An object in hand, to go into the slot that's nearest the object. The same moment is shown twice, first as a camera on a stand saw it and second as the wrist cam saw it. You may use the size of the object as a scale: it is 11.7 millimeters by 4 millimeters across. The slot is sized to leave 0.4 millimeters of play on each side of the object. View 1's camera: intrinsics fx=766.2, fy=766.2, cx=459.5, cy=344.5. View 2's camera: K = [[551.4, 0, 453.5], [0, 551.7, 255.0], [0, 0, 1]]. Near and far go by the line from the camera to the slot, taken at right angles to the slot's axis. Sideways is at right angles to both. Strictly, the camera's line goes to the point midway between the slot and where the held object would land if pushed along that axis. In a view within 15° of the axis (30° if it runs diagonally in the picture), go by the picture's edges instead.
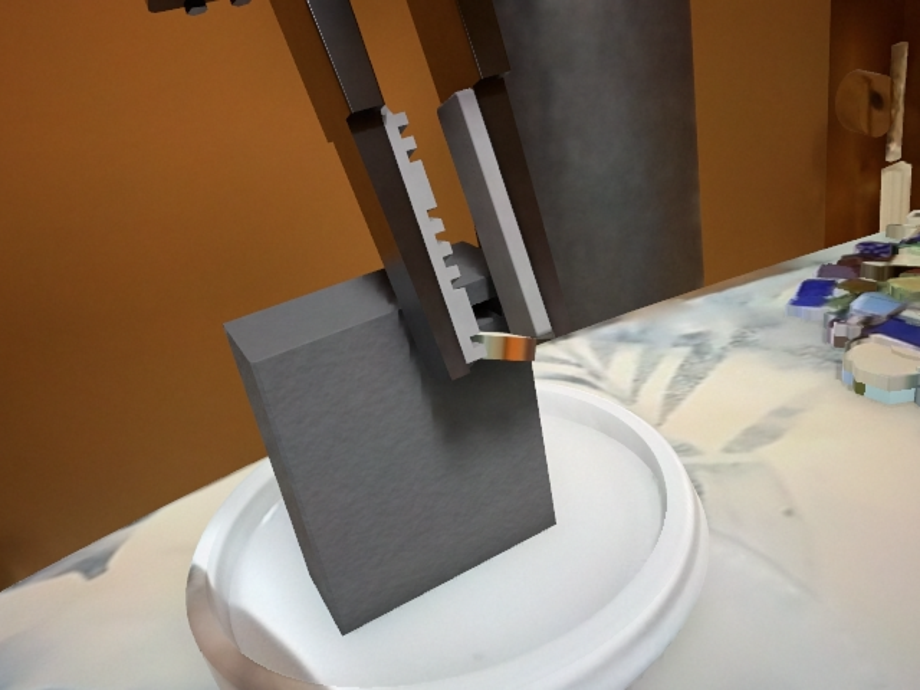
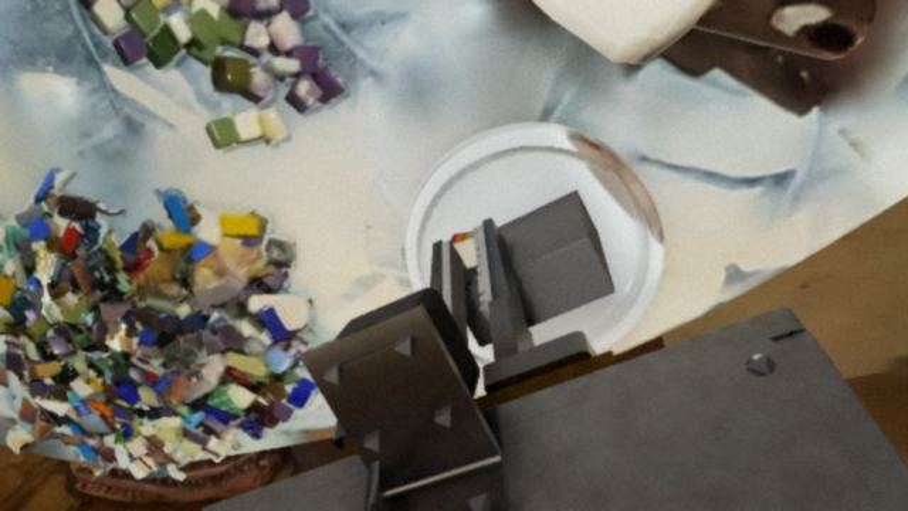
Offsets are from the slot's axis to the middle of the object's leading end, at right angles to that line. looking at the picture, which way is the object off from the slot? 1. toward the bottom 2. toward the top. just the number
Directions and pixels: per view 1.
1

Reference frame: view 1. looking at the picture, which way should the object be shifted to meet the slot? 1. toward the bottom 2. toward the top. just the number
2

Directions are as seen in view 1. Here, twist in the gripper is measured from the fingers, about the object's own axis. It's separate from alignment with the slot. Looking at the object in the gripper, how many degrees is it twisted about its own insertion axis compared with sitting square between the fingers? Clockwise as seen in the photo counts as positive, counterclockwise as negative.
23°

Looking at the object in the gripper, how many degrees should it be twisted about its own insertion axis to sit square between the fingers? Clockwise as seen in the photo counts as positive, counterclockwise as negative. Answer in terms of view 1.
-23°

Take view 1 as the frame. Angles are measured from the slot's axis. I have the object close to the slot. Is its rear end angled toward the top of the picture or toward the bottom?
Top

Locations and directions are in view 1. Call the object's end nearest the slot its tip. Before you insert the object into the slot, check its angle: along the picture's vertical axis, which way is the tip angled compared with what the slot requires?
Down

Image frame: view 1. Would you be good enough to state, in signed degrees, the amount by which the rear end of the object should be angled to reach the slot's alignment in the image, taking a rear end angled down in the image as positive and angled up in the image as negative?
+8°

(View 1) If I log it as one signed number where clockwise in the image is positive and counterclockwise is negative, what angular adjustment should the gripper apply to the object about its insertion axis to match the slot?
-23°

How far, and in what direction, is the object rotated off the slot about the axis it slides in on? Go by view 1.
23 degrees clockwise

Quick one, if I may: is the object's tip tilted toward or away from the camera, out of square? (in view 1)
Away

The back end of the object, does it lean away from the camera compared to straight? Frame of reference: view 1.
No
